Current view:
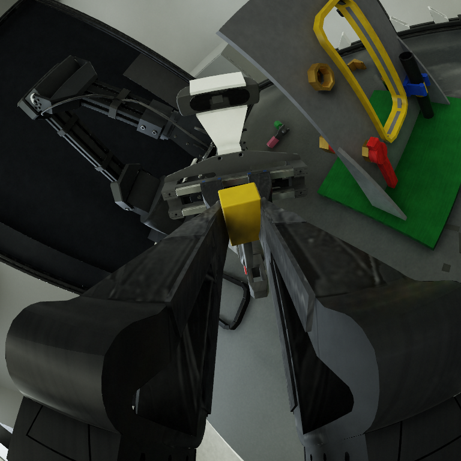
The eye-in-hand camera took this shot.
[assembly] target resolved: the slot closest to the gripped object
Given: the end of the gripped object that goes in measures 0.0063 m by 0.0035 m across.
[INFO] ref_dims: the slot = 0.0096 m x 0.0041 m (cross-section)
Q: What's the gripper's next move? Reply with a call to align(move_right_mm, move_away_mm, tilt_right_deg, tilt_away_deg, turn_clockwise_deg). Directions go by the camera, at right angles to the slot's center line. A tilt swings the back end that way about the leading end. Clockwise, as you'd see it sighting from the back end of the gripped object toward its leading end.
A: align(2.9, -2.6, -1, 20, 4)
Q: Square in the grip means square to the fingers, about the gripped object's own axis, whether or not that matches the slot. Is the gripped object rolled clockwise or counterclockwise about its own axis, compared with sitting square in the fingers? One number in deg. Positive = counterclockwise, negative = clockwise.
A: 10.7
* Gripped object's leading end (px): (249, 264)
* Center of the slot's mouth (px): (256, 272)
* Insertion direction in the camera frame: [0.16, 0.81, 0.57]
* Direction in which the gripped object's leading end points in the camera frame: [0.13, 0.57, 0.81]
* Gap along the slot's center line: 3.5 mm
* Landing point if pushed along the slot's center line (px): (250, 270)
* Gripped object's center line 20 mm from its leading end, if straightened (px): (243, 230)
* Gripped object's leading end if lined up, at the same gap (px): (255, 267)
